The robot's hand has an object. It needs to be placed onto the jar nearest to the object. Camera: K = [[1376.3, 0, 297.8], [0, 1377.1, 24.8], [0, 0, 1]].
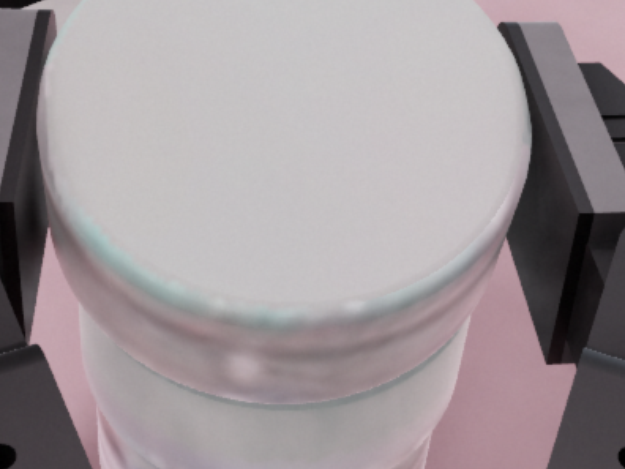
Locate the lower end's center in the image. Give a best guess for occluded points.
(277, 191)

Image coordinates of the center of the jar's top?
(278, 240)

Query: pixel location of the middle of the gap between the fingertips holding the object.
(278, 87)

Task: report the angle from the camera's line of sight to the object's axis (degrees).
32.7 degrees

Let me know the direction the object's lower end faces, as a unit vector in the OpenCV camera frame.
[-0.07, 0.63, 0.77]

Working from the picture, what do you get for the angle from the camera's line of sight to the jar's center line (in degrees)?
42.5 degrees

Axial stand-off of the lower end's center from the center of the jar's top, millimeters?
9.0 mm

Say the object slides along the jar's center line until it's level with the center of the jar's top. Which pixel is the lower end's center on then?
(273, 241)

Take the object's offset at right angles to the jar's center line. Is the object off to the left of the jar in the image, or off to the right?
It's off to the left.

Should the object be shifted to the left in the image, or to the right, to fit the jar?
It should be shifted to the right.

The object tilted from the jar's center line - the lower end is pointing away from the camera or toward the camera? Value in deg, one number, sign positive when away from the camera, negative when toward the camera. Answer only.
11.9
